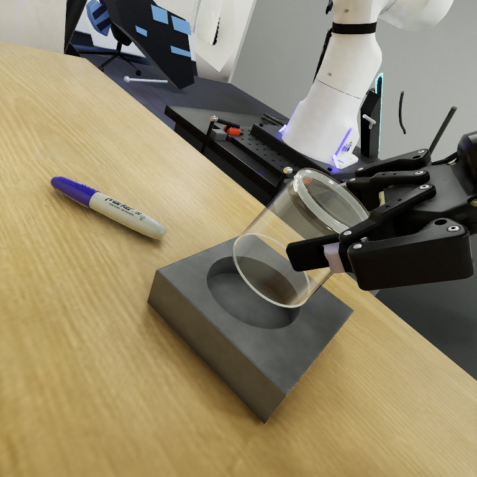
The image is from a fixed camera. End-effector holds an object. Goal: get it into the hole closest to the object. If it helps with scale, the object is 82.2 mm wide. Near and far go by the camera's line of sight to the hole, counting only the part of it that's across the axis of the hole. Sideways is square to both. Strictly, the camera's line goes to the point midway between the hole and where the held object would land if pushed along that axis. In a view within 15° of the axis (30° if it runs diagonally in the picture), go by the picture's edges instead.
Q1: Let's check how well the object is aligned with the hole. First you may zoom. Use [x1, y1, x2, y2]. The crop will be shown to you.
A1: [150, 150, 420, 420]
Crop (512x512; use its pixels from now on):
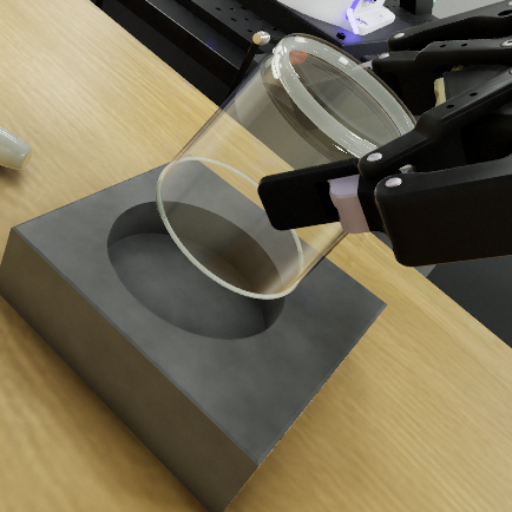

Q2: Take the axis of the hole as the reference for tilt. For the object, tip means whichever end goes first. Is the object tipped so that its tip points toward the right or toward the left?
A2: Its tip points toward the left.

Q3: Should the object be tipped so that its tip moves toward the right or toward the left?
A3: Its tip should move toward the right.

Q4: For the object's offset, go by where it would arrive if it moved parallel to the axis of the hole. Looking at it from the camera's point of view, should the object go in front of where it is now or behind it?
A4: front

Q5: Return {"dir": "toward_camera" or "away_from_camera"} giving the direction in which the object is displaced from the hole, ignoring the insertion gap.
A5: {"dir": "away_from_camera"}

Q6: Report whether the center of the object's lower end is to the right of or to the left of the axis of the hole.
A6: right

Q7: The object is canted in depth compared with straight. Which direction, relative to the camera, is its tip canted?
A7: Away from the camera

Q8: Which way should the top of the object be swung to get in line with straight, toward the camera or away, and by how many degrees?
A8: Away from the camera, 2°
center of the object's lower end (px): [230, 225]
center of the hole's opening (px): [198, 263]
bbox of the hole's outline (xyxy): [107, 201, 285, 339]
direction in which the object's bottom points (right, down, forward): [-0.50, 0.65, 0.57]
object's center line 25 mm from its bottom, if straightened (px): [252, 184]
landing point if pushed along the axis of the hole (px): [219, 246]
